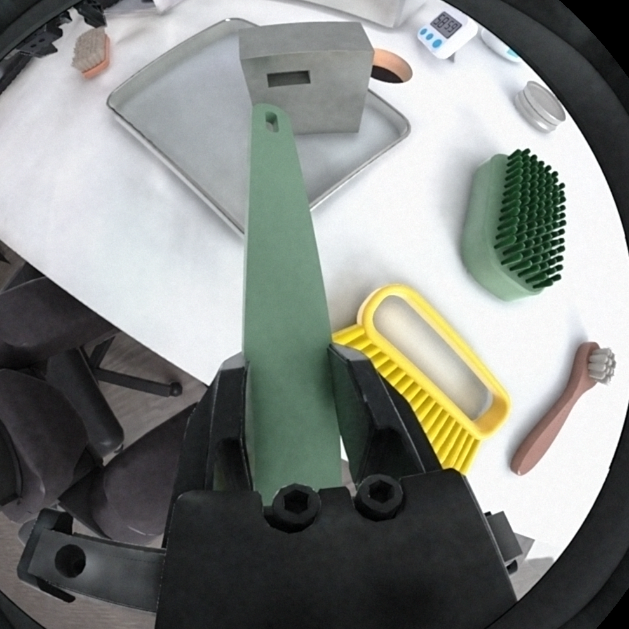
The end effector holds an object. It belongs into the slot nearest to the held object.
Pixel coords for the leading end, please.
(267, 109)
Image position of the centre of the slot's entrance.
(288, 78)
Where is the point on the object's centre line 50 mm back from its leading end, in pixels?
(273, 166)
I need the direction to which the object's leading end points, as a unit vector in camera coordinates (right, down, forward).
[-0.05, -0.96, 0.26]
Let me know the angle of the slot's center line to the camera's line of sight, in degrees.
40.9°
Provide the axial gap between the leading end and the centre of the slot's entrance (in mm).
21.9 mm
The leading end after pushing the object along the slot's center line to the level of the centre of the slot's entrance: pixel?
(265, 85)
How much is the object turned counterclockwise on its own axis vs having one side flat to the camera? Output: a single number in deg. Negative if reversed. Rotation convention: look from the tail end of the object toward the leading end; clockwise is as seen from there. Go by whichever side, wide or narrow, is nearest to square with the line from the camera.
-22.5
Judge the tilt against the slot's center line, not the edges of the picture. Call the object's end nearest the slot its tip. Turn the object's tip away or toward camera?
toward
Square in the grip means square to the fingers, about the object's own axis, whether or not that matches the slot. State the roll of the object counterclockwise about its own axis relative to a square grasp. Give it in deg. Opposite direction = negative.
-18.7
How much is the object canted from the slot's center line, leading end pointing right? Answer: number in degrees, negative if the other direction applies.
-0.9
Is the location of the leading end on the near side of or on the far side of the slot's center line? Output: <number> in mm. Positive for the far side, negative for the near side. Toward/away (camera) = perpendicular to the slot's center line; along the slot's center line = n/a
4.3
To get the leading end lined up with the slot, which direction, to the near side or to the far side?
Near side
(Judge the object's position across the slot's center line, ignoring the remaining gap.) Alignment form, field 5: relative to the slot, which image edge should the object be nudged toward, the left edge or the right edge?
Right edge
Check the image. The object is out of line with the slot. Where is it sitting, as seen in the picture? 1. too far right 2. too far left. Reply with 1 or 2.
2
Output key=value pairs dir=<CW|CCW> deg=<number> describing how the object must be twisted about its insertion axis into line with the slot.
dir=CCW deg=25.7
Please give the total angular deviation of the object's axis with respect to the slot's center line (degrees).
13.0°
